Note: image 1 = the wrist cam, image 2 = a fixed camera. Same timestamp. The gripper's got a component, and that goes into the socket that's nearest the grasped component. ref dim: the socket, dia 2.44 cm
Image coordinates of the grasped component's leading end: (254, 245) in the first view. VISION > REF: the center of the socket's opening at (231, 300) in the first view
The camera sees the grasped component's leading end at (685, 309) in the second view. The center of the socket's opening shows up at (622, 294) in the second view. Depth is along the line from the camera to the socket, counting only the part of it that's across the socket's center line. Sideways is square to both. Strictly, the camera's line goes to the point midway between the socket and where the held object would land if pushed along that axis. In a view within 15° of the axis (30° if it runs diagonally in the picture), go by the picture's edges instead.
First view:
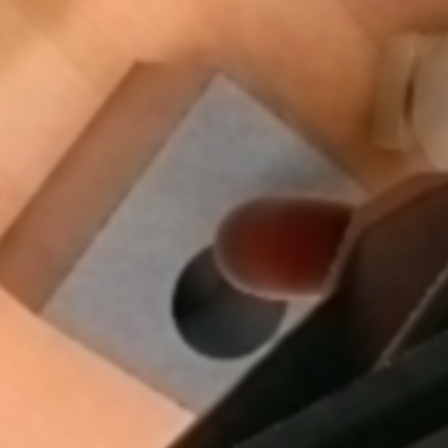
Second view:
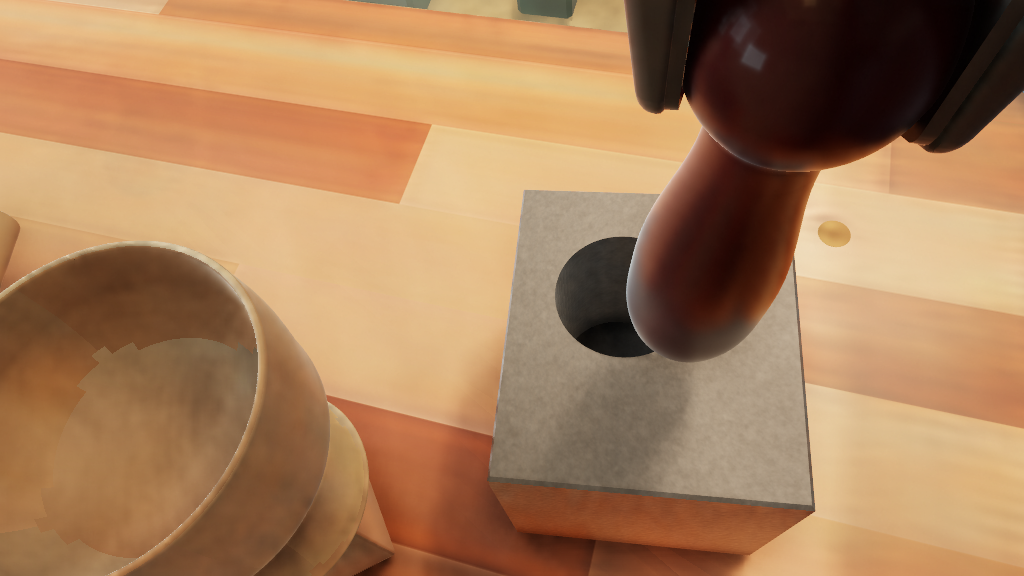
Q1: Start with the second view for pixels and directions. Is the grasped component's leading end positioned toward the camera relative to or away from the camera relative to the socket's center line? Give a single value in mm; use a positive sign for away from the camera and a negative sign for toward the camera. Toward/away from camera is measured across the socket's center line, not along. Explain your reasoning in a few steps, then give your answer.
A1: The second view: leading end at (685, 309), socket at (622, 294)
The first view: leading end at (254, 245), socket at (231, 300)
Let g be the gap along the axis, d the offset away from the second view's camera, and s the offset to the right in the second view
s ≈ 10.4 mm
In the second view it looks -1.6 mm out along the axis: 0.46 g + 0.89 d - 0.08 s = -1.6
In the first view it looks -1.1 mm out along the axis: 0.41 g - 0.23 d - 0.88 s = -1.1
Solving: g = 14.8 mm, d = -8.5 mm
Answer: -8.5
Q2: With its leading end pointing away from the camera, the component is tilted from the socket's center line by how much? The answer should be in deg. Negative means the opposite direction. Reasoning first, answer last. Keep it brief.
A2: Leading end at (685, 309)
50 mm back along its center line: (764, 137)
If it were straight, that would be at (748, 67)
The difference has a component of 63.3 px toward the camera
At about 8.63 px/mm, that's 63.3 / 8.63 = 7.3 mm
Its tail end leans asin(7.3 / 50) = 8° that way, so its leading end points away from the camera
Answer: 8
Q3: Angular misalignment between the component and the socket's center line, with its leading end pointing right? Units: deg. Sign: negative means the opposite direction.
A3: -2
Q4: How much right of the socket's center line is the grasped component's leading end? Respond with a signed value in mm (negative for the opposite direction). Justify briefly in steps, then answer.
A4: Leading end at (685, 309), socket at (622, 294)
Gap along the axis ≈ 15.0 mm
Pushed straight in, it lands at (675, 347)
Its miss has a component of 60.6 px right
Scale that way ≈ 5.8 px/mm
Offset = 60.6 / 5.8 = 10.4 mm
Answer: 10.4
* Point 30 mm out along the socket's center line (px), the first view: (294, 331)
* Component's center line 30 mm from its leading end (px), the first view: (335, 247)
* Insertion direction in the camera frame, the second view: [0.10, 0.46, 0.88]
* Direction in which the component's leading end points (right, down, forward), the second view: [0.10, 0.32, 0.94]
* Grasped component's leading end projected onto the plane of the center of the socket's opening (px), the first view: (224, 234)
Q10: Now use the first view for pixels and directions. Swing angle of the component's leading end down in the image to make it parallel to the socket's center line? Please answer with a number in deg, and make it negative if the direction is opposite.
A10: -9
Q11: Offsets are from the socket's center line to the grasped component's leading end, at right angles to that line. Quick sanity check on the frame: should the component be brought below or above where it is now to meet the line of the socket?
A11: Below
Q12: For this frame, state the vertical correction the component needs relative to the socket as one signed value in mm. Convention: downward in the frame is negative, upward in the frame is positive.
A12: -11.3 mm
